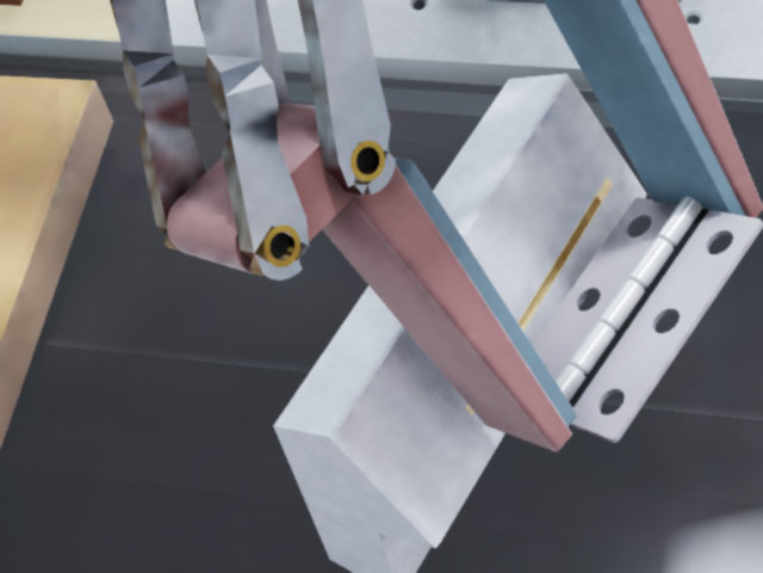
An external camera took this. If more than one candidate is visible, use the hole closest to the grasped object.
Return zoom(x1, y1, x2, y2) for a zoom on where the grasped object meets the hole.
zoom(363, 50, 763, 450)
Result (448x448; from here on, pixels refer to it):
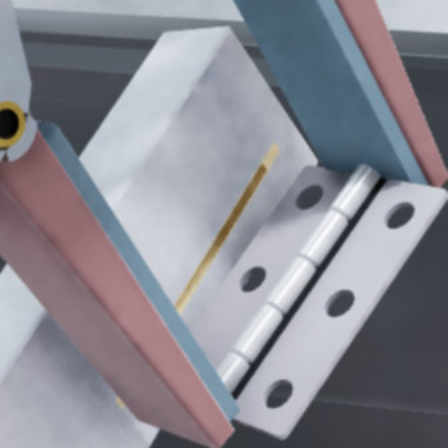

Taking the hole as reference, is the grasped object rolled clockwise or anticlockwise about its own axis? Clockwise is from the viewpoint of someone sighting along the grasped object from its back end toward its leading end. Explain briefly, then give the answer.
Across its leading end, its midline runs from (151, 388) to (307, 166)
Matched to the hole, that would run from (145, 381) to (312, 172)
So it's rolled about 4° anticlockwise
Answer: anticlockwise

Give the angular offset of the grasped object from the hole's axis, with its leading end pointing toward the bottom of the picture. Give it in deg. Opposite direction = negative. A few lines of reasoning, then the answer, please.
Leading end at (231, 274)
30 mm back along its center line: (354, 309)
If it were straight, that would be at (373, 284)
The difference has a component of 26.1 px toward the bottom of the picture
At about 6.31 px/mm, that's 26.1 / 6.31 = 4.1 mm
Its back end leans asin(4.1 / 30) = 8° that way, so its leading end points toward the top of the picture
Answer: -8

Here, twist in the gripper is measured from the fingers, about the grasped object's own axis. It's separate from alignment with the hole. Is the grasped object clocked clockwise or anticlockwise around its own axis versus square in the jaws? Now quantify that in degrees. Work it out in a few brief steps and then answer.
Across its leading end, its midline runs from (151, 388) to (307, 166)
Square in the fingers, that would run from (139, 373) to (317, 181)
So it's rolled about 9° anticlockwise
Answer: 9° anticlockwise

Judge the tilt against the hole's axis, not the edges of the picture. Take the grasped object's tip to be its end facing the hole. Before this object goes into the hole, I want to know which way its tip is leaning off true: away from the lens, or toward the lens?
Away from the lens

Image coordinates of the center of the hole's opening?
(201, 269)

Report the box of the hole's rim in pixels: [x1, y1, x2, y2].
[130, 162, 267, 384]

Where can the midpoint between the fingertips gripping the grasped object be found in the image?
(296, 301)

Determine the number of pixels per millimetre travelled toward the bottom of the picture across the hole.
5.7

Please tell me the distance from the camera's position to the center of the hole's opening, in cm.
28.1 cm

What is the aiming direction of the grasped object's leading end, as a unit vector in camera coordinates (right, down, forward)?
[-0.54, -0.17, 0.82]

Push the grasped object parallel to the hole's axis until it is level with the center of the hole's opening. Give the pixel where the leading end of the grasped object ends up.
(203, 273)
